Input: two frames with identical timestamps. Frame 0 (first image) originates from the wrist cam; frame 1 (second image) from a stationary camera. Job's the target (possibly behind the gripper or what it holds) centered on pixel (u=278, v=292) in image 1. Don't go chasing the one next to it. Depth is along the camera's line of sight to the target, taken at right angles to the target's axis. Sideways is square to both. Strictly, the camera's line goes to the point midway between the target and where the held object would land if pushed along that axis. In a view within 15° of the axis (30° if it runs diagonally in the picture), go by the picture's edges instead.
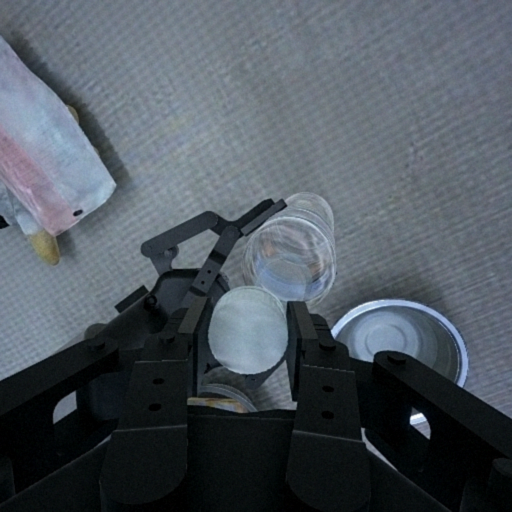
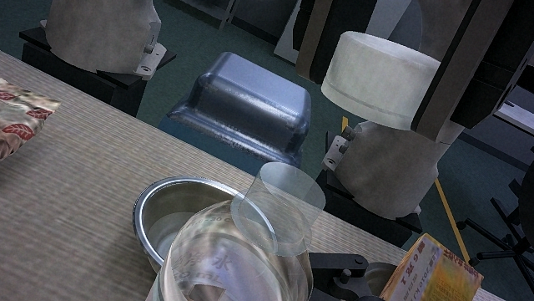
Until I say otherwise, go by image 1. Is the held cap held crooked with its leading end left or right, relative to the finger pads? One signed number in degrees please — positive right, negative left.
1
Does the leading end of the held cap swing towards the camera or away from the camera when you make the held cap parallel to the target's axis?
Towards
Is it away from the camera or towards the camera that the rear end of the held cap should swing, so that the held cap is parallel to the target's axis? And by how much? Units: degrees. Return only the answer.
Away, 6 deg
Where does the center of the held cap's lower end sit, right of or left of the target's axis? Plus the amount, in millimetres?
Left, 7 mm
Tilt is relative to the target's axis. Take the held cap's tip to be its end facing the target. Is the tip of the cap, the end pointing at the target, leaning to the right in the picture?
No
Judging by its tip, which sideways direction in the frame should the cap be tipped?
Right
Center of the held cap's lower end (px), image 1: [249, 321]
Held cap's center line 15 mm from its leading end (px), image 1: [247, 337]
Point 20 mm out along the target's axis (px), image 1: [273, 307]
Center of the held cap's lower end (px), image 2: [372, 105]
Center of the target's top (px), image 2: [293, 185]
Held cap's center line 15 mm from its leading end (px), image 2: [394, 54]
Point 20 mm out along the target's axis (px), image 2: [322, 137]
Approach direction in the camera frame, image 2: [-0.42, 0.78, 0.46]
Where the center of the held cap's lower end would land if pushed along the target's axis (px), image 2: [309, 200]
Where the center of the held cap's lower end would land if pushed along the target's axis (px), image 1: [263, 290]
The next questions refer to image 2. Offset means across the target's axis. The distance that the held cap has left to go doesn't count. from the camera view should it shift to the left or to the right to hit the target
to the left
